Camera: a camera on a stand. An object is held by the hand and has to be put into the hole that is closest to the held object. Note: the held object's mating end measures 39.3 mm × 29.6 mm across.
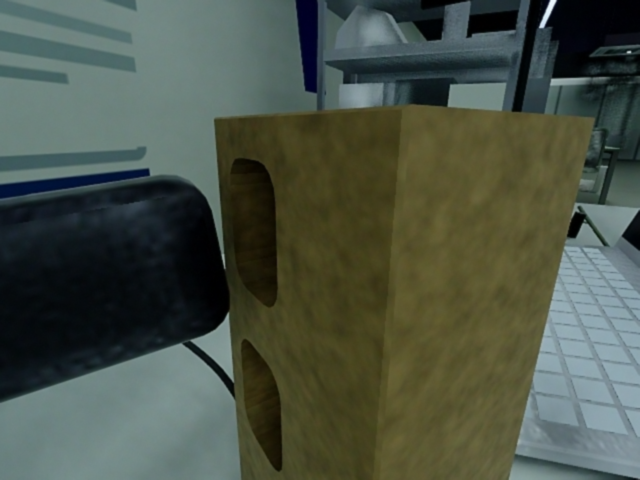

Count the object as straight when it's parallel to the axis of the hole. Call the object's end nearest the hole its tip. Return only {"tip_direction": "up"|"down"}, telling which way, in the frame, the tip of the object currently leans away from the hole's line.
{"tip_direction": "up"}

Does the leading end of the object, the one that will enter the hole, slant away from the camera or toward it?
toward

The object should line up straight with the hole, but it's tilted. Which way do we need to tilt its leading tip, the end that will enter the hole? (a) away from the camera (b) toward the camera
a

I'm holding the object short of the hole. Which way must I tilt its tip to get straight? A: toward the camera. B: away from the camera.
B

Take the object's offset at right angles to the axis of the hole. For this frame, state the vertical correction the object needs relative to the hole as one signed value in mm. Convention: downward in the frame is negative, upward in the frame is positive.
+2.2 mm

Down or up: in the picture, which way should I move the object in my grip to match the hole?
up

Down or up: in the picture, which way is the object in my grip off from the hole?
down
